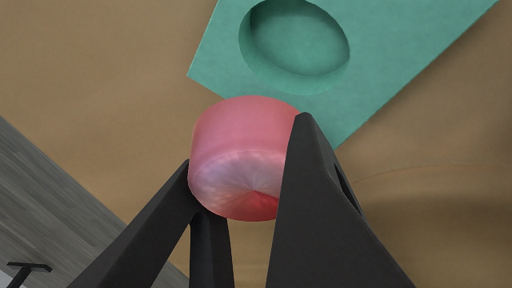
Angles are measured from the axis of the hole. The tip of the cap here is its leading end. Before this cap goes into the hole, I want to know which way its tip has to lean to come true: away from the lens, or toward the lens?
Toward the lens
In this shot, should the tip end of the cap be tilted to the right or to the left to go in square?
It should be tilted to the right.
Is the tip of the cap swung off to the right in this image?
No.
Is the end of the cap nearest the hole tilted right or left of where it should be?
left
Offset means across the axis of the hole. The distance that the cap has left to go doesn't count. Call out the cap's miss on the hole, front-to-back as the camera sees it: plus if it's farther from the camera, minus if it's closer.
+10.8 mm
